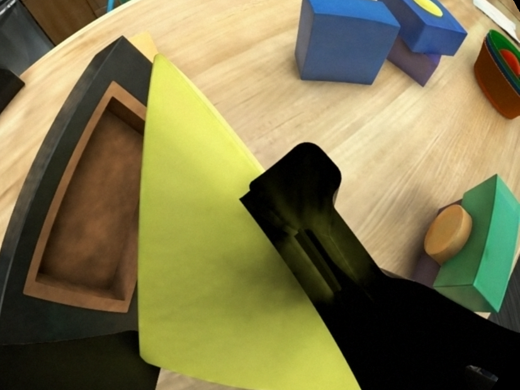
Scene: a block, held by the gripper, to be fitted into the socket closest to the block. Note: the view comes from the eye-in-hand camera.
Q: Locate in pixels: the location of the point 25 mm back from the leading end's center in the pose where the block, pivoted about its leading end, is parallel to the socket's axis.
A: (255, 229)
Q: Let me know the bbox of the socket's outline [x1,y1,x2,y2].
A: [34, 95, 177, 301]
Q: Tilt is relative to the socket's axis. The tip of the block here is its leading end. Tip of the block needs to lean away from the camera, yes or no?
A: Yes
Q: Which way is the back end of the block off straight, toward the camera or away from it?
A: Away from the camera, by 26.5°.
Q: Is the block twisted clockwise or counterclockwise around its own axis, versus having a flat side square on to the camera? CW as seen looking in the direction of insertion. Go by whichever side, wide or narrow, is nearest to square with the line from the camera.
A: Counterclockwise
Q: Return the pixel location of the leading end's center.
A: (171, 215)
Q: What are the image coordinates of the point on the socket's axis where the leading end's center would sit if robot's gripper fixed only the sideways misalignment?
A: (180, 219)
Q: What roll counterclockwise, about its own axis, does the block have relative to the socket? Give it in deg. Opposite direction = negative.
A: 28.0
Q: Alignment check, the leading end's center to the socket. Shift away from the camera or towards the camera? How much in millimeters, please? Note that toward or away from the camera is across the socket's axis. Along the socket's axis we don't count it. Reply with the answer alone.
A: 3.6 mm away
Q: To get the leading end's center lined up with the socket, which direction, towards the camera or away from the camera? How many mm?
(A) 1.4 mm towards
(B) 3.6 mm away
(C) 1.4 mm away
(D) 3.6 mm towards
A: B
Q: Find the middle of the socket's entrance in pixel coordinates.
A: (114, 205)
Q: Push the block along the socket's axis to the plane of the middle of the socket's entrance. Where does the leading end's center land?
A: (106, 201)
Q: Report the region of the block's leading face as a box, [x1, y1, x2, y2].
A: [138, 52, 202, 361]
